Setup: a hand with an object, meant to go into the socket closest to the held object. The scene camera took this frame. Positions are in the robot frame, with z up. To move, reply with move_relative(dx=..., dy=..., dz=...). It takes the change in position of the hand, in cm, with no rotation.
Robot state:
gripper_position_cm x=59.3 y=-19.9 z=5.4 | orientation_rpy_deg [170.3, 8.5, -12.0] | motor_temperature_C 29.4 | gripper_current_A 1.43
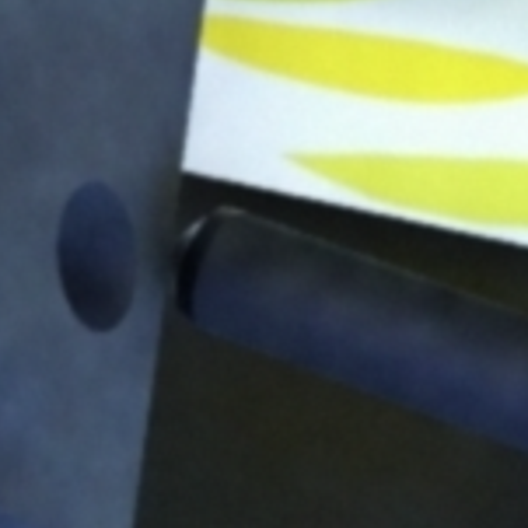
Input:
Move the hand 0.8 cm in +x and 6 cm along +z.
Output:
move_relative(dx=0.8, dy=0.0, dz=6.0)
